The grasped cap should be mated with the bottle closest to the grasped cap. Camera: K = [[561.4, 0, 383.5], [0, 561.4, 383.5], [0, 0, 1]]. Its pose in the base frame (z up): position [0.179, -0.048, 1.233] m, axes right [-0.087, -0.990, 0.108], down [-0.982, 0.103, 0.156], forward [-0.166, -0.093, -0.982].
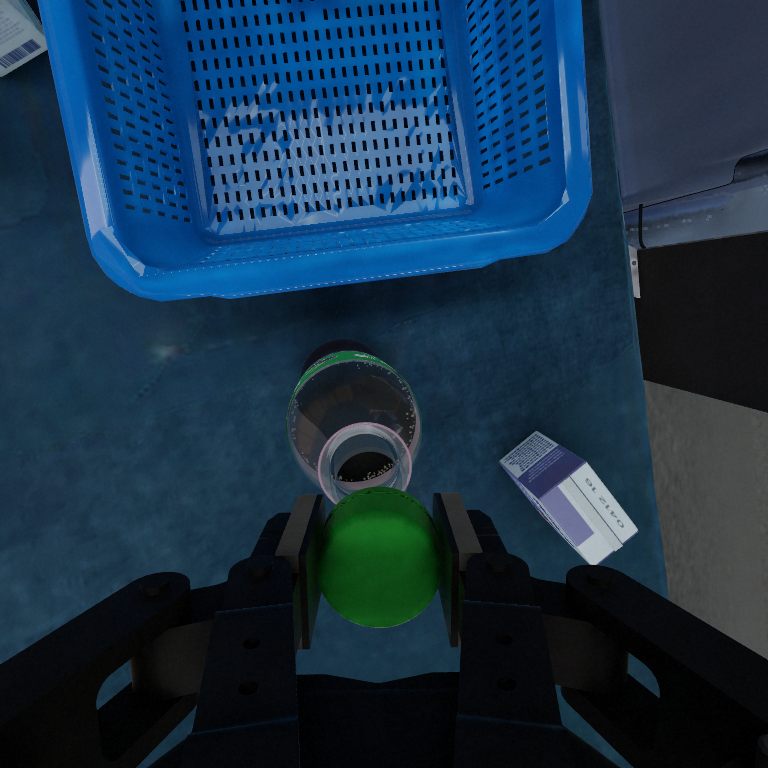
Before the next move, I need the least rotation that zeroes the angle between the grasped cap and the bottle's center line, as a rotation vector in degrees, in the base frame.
[6, -1, 0]

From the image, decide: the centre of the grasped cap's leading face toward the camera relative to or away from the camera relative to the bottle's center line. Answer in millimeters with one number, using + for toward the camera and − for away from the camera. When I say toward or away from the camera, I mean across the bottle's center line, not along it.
-4

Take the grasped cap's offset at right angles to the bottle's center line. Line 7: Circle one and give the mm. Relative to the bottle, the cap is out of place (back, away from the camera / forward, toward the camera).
Back, away from the camera, 4 mm

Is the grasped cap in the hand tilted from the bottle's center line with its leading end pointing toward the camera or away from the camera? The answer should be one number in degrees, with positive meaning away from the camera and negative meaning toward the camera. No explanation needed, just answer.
1

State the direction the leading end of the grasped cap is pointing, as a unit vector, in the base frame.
[-0.01, -0.10, -0.99]

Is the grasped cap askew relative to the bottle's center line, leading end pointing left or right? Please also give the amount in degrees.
Right, 6 degrees

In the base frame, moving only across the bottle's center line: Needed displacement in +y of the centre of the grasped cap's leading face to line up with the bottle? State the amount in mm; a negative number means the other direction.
0

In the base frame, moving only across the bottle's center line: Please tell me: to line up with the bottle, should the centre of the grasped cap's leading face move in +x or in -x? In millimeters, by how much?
+x, 4 mm

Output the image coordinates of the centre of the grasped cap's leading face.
[379, 541]

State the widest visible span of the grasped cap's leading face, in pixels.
116 px

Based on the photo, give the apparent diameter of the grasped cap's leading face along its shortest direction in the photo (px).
109 px

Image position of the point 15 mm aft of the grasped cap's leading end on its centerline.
[379, 569]

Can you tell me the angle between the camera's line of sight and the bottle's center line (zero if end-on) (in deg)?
20 degrees

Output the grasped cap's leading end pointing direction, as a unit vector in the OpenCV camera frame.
[-0.01, -0.16, 0.99]

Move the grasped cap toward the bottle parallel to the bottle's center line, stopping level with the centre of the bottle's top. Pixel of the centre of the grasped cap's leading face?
[368, 496]

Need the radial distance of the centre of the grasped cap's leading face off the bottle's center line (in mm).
4 mm
